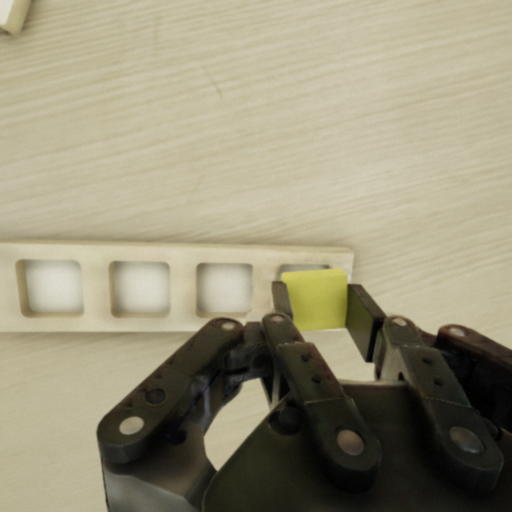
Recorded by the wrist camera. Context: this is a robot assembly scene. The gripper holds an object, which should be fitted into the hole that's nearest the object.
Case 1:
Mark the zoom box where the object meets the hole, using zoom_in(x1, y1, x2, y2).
zoom_in(230, 210, 380, 360)
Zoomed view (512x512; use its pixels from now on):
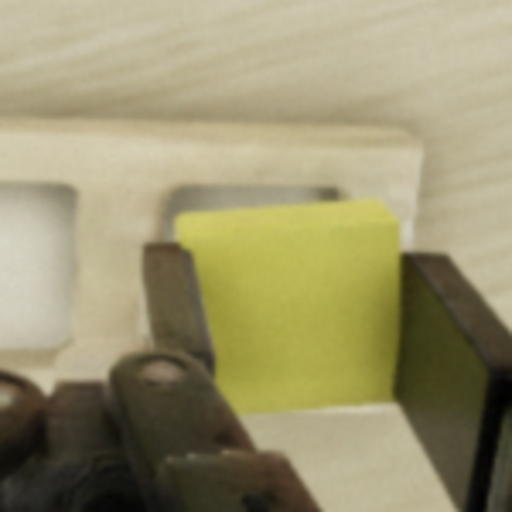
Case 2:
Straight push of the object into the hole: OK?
No. Swing the object's tail end 4° right, pivoting on its leading end. Roll it 7° clockwise, as seen from its tail end. Move the object 4 mm right and 9 mm down in the image. Then push it straight in.
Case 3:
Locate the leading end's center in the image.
(280, 294)
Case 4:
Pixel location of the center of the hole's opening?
(254, 278)
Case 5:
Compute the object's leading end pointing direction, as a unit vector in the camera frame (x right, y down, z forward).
[-0.03, -0.25, 0.97]
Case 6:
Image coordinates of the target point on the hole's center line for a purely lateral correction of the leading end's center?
(305, 347)
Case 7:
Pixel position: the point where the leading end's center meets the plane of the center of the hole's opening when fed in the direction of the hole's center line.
(233, 233)
